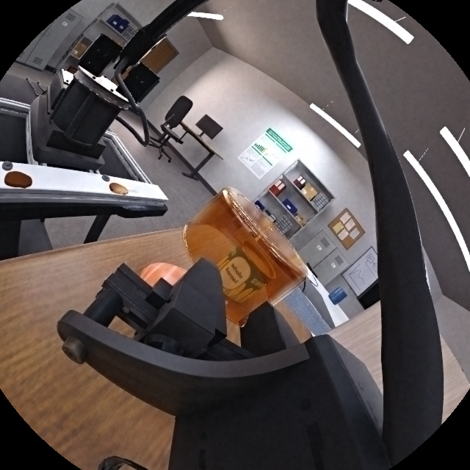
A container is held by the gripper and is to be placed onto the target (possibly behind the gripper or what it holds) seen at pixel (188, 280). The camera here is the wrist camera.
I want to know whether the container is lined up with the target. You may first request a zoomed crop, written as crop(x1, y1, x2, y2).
crop(170, 180, 320, 330)
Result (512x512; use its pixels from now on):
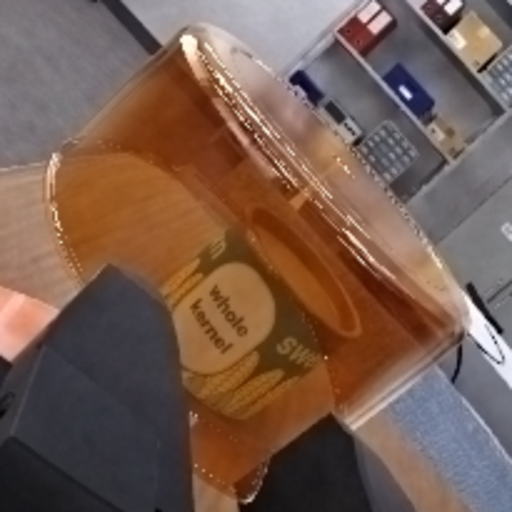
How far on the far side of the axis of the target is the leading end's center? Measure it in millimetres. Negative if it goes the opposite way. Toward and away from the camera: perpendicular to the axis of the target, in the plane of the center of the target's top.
2.0
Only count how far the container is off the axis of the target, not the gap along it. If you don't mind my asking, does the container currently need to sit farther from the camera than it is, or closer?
closer
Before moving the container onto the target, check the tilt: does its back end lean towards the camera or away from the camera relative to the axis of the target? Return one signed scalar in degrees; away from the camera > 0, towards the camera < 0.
-2
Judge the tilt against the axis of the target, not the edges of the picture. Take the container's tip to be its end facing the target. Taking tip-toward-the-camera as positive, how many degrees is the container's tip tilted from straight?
-2 degrees
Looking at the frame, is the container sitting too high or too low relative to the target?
Too low
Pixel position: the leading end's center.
(207, 288)
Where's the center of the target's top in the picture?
(62, 342)
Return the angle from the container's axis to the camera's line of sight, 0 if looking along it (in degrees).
67 deg
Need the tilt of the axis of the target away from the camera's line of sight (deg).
56 deg
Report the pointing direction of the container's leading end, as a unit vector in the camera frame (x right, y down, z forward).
[-0.70, 0.66, 0.28]
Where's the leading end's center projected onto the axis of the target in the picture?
(165, 247)
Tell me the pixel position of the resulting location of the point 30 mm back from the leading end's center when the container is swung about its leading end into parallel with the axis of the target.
(314, 193)
